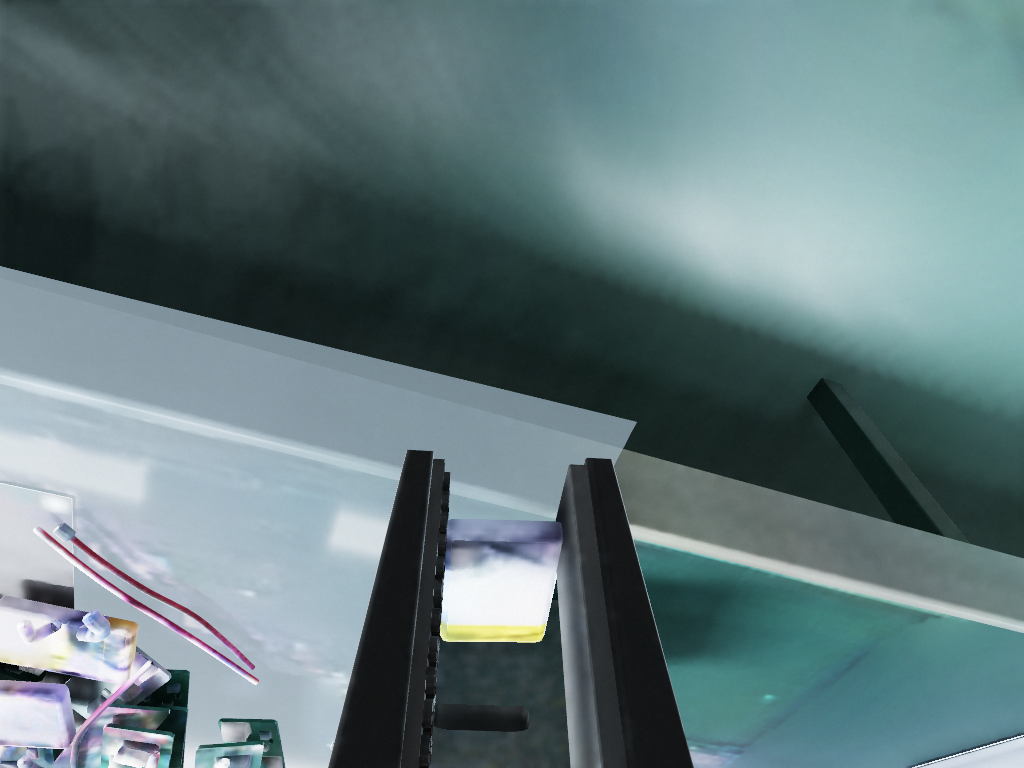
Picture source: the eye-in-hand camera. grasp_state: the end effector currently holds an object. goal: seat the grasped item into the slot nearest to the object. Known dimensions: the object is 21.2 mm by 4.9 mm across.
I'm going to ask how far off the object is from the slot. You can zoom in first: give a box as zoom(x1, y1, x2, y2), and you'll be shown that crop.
zoom(320, 398, 690, 768)
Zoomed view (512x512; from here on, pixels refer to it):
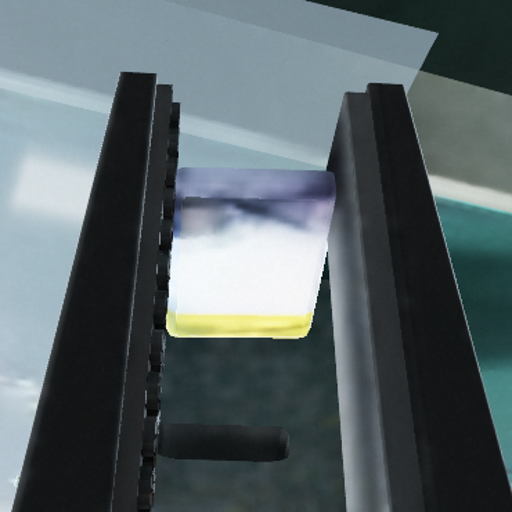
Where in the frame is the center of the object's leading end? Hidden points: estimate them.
(237, 327)
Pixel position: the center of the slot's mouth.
(222, 442)
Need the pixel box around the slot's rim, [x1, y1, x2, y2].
[154, 422, 290, 461]
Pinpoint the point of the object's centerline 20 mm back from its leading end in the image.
(248, 242)
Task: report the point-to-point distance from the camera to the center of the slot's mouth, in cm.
15.7 cm
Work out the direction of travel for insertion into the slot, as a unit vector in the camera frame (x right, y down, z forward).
[-0.10, 0.82, 0.56]
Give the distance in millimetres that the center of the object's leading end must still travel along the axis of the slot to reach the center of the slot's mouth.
26.1 mm
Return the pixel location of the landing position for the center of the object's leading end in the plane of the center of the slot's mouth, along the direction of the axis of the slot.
(224, 421)
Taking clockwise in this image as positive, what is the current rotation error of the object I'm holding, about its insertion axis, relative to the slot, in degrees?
-2°
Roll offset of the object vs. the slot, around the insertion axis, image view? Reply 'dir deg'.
ccw 2
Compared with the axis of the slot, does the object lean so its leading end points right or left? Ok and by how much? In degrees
0°
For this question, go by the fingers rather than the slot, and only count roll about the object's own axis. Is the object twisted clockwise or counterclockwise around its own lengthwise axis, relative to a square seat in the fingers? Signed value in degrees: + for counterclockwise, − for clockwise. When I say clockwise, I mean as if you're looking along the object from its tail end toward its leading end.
+1
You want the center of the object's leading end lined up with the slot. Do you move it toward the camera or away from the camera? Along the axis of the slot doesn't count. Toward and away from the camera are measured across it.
Toward
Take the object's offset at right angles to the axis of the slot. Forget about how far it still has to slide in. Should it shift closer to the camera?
Yes
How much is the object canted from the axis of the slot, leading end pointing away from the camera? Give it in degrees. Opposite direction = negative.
+2
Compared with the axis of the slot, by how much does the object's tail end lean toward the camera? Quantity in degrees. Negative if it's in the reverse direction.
+2
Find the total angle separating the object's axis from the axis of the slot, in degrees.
2
